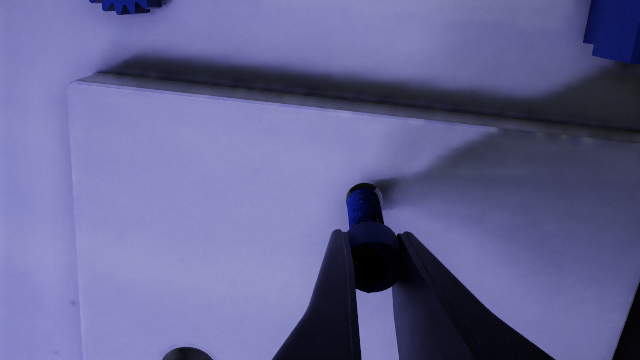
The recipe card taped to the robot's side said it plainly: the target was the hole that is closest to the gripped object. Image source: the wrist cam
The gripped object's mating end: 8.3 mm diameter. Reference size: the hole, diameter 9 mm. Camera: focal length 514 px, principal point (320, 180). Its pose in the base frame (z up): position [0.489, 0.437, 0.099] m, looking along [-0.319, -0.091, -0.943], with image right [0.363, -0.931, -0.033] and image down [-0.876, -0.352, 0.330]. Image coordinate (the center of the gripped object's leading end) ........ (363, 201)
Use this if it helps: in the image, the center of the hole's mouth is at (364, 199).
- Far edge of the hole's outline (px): (366, 216)
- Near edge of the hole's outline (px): (362, 183)
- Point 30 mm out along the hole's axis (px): (371, 255)
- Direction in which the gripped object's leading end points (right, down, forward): [0.02, -0.44, 0.90]
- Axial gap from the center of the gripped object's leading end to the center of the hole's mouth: 1.4 mm
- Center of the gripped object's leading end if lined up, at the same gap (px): (364, 202)
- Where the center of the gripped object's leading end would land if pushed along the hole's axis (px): (362, 199)
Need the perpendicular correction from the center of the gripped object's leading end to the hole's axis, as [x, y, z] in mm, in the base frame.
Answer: [0.0, -0.4, 0.0]
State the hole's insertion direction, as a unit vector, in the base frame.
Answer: [0.00, 0.00, -1.00]
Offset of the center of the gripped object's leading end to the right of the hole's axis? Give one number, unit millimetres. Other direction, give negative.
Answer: -0.4
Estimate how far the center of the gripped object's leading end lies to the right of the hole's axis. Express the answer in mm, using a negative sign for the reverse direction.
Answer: -0.4
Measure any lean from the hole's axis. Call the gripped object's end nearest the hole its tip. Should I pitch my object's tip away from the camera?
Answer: Yes.
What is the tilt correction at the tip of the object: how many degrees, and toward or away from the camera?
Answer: 7° away from the camera
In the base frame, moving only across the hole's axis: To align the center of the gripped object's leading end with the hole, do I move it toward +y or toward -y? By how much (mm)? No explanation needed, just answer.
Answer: -y, 0.4 mm
